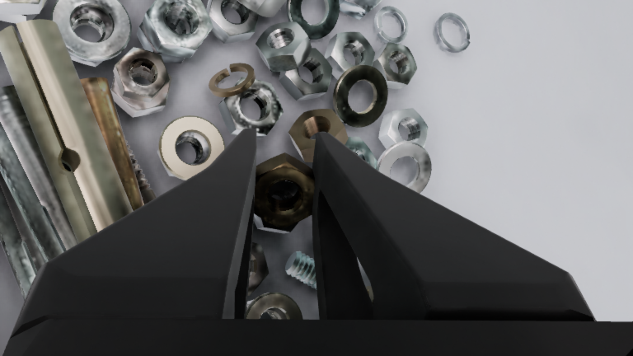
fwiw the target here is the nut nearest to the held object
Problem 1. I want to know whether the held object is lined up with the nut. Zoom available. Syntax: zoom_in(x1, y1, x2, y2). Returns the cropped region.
zoom_in(200, 130, 340, 270)
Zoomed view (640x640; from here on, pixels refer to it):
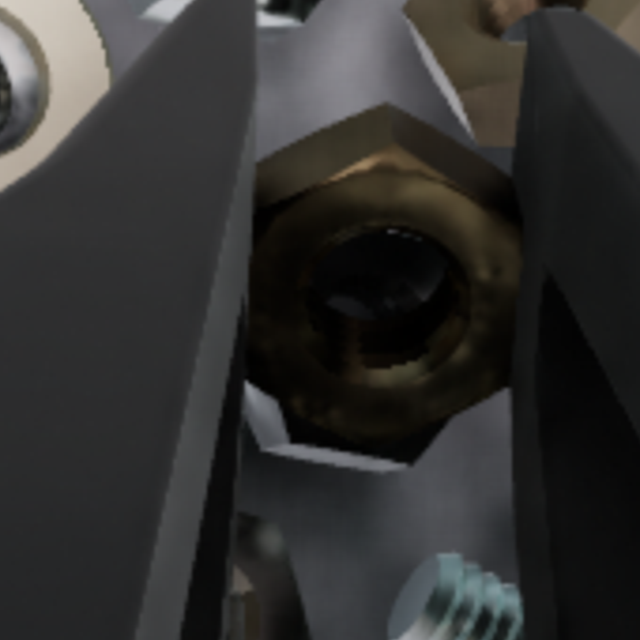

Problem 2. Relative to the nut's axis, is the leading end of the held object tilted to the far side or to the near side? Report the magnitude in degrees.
28° to the far side

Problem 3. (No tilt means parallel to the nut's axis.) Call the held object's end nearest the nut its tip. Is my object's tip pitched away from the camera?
Yes.

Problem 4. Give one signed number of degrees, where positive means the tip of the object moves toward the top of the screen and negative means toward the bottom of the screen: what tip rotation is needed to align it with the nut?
-25

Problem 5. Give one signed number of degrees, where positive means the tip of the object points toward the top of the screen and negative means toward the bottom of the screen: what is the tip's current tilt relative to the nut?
25

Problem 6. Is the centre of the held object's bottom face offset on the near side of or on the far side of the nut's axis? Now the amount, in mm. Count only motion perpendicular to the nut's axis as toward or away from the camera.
1 mm to the near side

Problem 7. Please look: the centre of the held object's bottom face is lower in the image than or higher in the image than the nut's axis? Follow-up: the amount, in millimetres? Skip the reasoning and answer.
5 mm higher
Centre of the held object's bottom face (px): (374, 248)
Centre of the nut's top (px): (372, 341)
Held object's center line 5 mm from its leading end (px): (380, 287)
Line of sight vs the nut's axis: 22°
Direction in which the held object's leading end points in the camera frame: [-0.11, -0.39, 0.91]
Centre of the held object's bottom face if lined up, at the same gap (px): (413, 328)
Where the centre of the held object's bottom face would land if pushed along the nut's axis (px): (334, 264)
